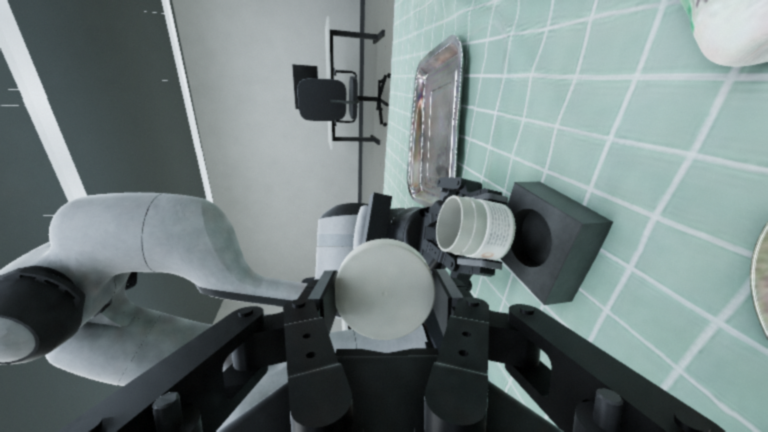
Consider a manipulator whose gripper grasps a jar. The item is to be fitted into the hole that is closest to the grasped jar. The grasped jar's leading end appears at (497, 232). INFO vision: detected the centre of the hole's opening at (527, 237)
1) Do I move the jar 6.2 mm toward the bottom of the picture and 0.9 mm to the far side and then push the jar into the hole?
Not yet. Swing the jar's rear end 13 degrees toward the bottom of the picture, pivoting on its leading end. Then make that move, and slide it straight in.
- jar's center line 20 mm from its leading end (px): (476, 228)
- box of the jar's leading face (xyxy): [481, 205, 517, 259]
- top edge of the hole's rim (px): (524, 208)
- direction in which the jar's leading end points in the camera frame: [0.96, 0.18, 0.21]
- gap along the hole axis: 29.6 mm
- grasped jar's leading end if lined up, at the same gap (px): (498, 239)
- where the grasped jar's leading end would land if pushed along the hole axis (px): (527, 230)
